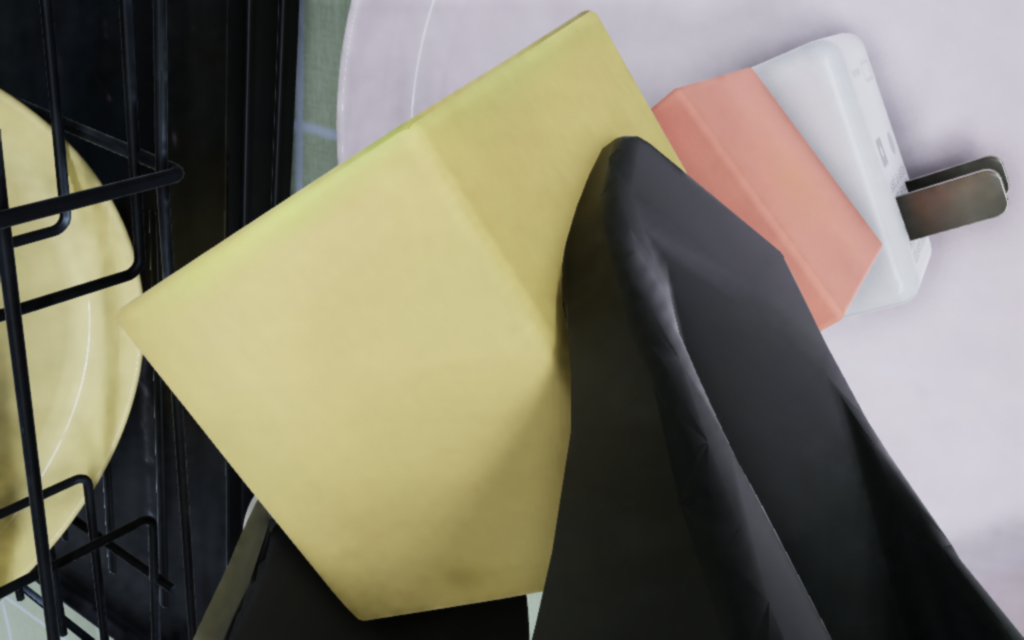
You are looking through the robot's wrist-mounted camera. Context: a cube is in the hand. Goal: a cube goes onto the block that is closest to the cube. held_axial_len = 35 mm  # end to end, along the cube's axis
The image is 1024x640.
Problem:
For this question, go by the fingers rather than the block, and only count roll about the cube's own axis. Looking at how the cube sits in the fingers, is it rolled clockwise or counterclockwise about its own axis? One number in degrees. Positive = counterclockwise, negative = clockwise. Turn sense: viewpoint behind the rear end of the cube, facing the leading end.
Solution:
-11.3
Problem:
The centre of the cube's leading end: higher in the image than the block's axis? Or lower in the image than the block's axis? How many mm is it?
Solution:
Higher, 12.0 mm
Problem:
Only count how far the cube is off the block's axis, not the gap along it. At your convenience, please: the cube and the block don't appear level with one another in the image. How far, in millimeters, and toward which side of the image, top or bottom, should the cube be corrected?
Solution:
Toward the bottom, 12.0 mm
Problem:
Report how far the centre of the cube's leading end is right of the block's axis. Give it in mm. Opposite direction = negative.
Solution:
-2.7
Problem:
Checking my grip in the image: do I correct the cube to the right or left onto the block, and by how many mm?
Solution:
Right, 2.7 mm
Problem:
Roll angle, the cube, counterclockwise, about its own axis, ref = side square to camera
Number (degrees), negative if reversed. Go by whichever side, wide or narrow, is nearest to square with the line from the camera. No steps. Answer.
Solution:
-19.9
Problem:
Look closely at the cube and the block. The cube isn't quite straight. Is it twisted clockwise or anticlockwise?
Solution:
clockwise
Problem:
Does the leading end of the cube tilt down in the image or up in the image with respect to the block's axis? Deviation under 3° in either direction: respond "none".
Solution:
Up
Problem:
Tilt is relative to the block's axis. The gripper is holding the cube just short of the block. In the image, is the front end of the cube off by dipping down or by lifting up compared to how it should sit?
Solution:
up
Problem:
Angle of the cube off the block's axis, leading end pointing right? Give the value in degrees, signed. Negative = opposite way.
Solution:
-7.0
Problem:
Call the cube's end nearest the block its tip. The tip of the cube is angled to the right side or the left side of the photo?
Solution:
It is angled to the left side.
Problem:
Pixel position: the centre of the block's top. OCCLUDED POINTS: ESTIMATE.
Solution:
(652, 276)
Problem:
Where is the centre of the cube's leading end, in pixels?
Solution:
(544, 235)
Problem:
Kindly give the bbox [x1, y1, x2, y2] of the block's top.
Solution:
[492, 84, 847, 436]
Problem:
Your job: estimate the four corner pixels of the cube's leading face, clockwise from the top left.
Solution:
(344, 166), (594, 0), (770, 315), (507, 407)
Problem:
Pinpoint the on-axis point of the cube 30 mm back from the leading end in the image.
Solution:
(406, 394)
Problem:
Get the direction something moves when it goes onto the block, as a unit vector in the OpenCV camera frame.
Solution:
[0.50, -0.33, 0.81]
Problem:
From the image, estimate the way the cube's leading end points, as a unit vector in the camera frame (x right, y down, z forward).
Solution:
[0.38, -0.48, 0.79]
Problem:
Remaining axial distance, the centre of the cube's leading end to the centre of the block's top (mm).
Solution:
26.5 mm
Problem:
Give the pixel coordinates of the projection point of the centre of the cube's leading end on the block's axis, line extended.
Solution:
(564, 345)
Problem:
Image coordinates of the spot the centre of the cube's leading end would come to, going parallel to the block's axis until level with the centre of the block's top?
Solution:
(638, 185)
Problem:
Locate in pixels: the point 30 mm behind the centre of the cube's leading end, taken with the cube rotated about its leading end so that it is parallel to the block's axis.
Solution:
(360, 332)
